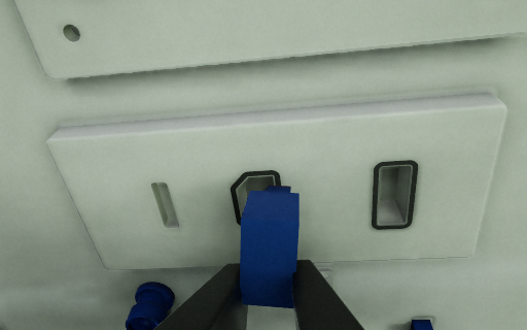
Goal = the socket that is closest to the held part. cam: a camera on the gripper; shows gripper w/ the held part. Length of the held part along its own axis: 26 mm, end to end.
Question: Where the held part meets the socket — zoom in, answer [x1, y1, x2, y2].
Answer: [150, 140, 340, 330]
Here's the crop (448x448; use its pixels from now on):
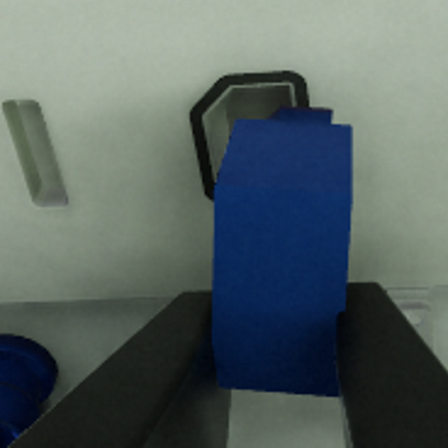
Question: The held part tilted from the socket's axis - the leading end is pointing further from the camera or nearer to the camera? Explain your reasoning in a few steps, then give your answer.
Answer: Leading end at [295, 172]
20 mm back along its center line: [283, 259]
If it were straight, that would be at [288, 302]
The difference has a component of 36.7 px nearer to the camera
At about 7.26 px/mm, that's 36.7 / 7.26 = 5.1 mm
Its tail end leans asin(5.1 / 20) = 15° that way, so its leading end points further from the camera
Answer: Further
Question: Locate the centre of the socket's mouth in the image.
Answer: [257, 153]
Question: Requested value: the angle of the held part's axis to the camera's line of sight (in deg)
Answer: 25
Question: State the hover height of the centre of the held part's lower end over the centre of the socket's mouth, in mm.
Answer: 2.6
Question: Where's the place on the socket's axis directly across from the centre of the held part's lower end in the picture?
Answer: [256, 167]
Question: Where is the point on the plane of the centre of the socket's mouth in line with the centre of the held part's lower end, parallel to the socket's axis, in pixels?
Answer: [295, 158]
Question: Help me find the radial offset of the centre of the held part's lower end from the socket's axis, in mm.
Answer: 4.6
